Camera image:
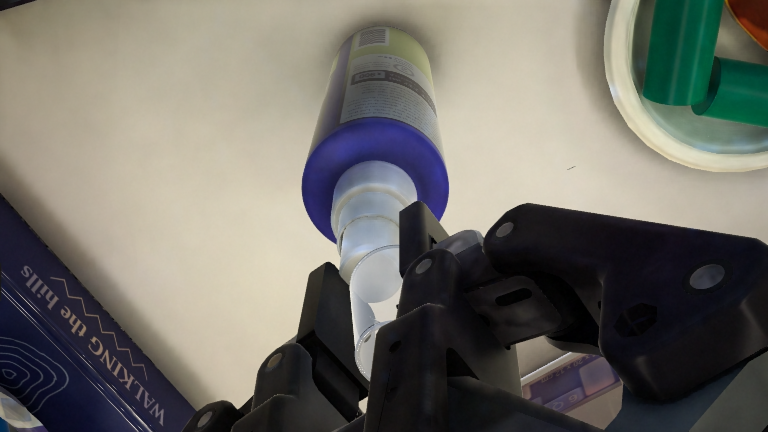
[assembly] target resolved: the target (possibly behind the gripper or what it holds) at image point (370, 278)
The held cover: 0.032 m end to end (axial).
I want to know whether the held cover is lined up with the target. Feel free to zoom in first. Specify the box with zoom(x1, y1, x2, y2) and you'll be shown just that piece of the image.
zoom(310, 180, 510, 380)
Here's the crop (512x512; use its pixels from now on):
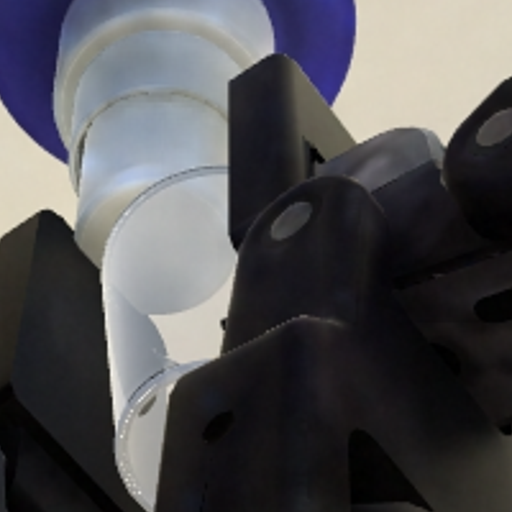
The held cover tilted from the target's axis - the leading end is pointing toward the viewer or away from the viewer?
Away
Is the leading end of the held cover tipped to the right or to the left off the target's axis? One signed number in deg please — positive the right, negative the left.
+1
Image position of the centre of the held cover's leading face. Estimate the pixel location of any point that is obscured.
[224, 273]
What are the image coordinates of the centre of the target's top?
[155, 251]
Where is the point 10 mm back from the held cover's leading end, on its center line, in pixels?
[223, 323]
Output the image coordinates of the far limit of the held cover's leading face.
[221, 377]
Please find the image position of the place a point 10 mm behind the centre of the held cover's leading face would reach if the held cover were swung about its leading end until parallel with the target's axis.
[225, 330]
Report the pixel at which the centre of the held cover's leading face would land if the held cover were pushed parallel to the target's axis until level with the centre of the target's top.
[224, 254]
